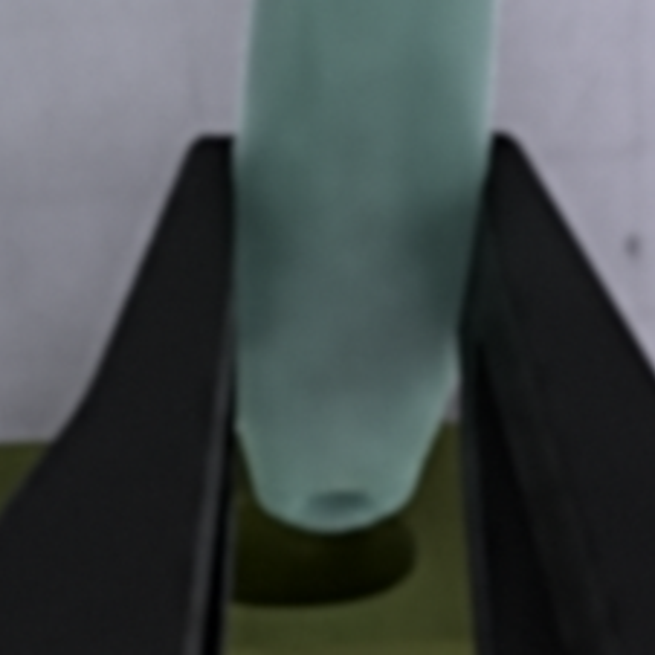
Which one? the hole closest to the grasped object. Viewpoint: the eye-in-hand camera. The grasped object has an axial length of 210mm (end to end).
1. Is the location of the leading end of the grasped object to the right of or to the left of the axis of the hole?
Right
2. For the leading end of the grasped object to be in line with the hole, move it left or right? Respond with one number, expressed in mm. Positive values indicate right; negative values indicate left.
-2.9
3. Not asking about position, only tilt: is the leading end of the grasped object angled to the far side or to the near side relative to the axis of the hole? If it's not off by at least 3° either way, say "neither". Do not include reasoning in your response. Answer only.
Far side
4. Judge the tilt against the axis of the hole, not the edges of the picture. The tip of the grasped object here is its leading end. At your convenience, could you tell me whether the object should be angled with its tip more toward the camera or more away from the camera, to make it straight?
Toward
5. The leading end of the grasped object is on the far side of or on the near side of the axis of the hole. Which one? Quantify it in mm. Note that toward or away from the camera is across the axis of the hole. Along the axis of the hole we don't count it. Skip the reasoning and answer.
2.2 mm to the far side
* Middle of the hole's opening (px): (298,553)
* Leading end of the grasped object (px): (331,515)
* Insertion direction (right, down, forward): [0.03, 0.61, 0.79]
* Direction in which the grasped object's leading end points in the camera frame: [0.04, 0.48, 0.88]
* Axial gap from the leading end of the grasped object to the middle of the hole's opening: 3.6 mm
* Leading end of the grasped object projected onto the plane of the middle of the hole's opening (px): (329,535)
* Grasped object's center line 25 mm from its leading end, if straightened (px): (342,348)
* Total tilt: 9°
